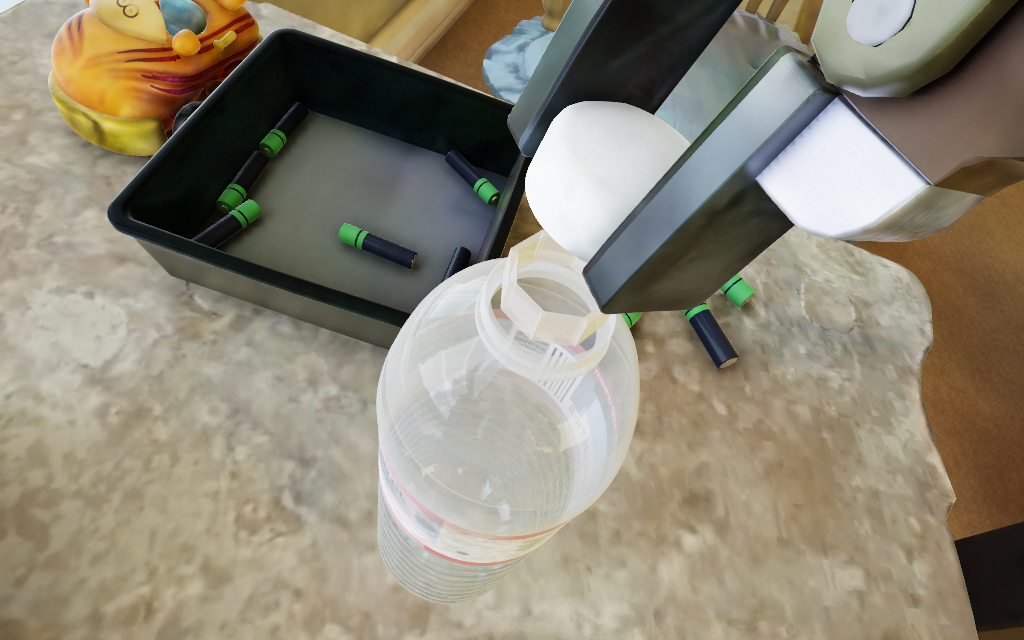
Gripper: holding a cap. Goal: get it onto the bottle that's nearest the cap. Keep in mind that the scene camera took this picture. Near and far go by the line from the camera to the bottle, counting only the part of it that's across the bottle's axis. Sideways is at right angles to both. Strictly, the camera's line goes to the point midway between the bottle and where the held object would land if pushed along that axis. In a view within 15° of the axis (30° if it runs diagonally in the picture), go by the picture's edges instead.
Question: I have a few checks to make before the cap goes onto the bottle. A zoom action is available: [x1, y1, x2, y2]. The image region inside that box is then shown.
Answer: [500, 50, 770, 320]
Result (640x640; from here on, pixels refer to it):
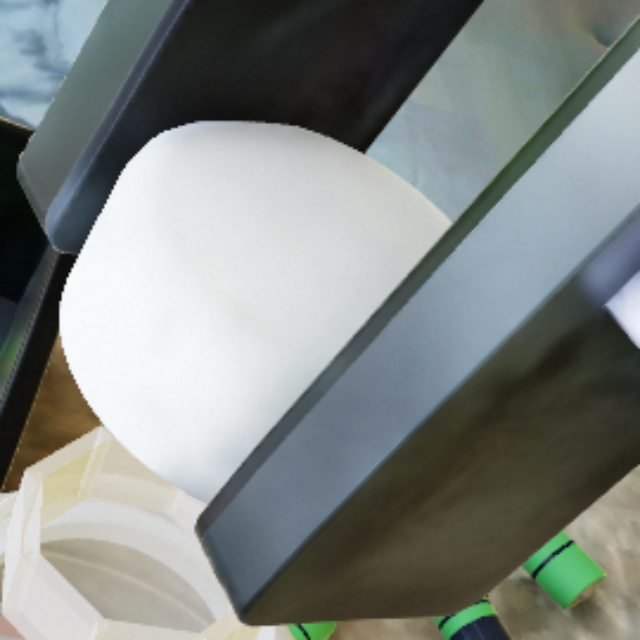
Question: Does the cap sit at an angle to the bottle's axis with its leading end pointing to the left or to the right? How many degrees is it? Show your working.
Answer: Leading end at [248, 372]
10 mm back along its center line: [321, 259]
If it were straight, that would be at [302, 258]
The difference has a component of 18.2 px to the right
At about 16.55 px/mm, that's 18.2 / 16.55 = 1.1 mm
Its top leans asin(1.1 / 10) = 6° that way, so its leading end points to the left
Answer: Left, 6°
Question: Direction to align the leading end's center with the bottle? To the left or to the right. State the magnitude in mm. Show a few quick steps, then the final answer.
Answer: Leading end at [248, 372], bottle at [151, 533]
Gap along the axis ≈ 17.6 mm
Pushed straight on, it lands at [173, 532]
Its miss has a component of 19.4 px to the right
Scale that way ≈ 13.09 px/mm
Offset = 19.4 / 13.09 = 1.5 mm
Answer: Left, 1.5 mm
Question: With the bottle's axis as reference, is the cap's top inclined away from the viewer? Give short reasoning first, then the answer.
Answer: Leading end at [248, 372]
10 mm back along its center line: [321, 259]
If it were straight, that would be at [302, 258]
The difference has a component of 7.8 px away from the viewer
At about 10.42 px/mm, that's 7.8 / 10.42 = 0.7 mm
Its top leans asin(0.7 / 10) = 4° that way, so its leading end points toward the viewer
Answer: Yes
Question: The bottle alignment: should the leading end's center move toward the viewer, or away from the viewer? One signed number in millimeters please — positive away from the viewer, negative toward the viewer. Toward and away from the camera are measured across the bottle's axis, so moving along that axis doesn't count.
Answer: -1.0
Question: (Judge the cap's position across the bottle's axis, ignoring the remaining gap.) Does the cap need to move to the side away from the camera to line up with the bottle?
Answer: No
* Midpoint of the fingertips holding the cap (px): [229, 389]
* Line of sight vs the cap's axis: 53°
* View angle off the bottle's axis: 41°
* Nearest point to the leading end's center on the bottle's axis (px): [223, 373]
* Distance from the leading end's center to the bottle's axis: 1.8 mm
